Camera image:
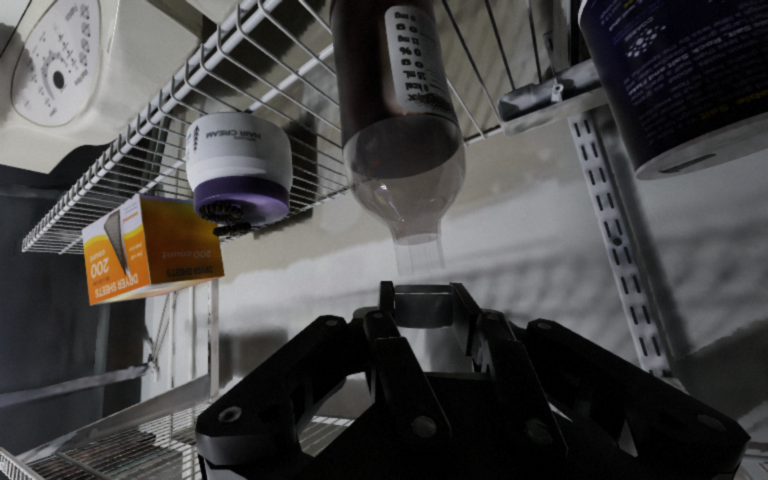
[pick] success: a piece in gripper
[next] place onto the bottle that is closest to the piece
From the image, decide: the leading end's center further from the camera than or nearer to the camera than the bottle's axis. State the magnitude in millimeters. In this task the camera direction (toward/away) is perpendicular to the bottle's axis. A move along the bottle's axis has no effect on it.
Can't tell exactly from this view: probably between 12 mm nearer and 12 mm further. A closer look or another angle would help.
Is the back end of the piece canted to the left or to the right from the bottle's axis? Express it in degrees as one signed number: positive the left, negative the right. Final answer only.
+8
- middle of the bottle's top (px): (421, 272)
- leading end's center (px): (423, 285)
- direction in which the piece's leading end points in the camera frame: [0.01, -0.98, 0.19]
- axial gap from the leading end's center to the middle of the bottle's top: 7 mm
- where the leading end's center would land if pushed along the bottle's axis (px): (421, 272)
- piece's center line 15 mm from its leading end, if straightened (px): (428, 314)
